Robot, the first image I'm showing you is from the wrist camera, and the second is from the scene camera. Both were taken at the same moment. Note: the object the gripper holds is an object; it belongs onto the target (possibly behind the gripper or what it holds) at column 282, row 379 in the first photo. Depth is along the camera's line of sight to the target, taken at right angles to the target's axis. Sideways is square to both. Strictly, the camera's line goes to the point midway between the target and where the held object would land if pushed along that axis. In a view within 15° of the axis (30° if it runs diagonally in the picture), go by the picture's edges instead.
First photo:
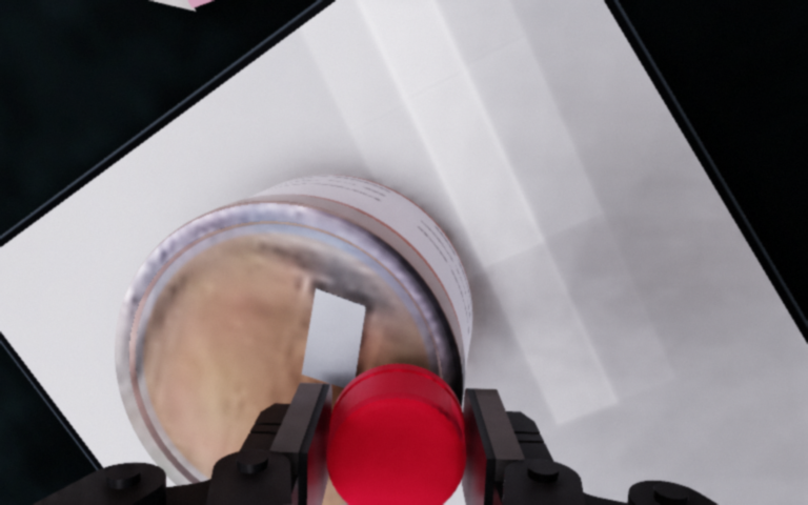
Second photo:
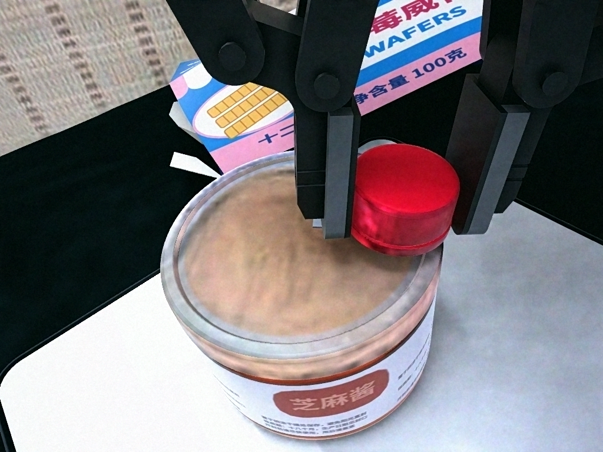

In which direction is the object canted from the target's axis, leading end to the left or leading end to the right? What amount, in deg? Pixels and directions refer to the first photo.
Left, 7.5°

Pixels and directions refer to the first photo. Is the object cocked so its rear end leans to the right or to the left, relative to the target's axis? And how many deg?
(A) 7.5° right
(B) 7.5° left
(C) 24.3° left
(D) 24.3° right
A
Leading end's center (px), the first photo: [397, 426]
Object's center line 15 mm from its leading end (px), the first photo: [395, 462]
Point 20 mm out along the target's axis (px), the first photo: [251, 418]
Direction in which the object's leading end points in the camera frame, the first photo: [0.01, -0.25, 0.97]
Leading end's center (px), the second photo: [396, 216]
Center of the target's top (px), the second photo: [297, 232]
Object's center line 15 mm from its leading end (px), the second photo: [404, 174]
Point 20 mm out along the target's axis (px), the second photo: [287, 183]
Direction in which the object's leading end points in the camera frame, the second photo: [0.00, 0.71, 0.71]
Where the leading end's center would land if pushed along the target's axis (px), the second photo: [395, 232]
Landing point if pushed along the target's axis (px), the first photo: [401, 412]

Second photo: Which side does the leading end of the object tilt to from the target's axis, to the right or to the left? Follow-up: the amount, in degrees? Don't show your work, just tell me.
Left, 8.2°

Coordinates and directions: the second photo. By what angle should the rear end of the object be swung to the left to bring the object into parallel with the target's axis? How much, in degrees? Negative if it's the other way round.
8.2
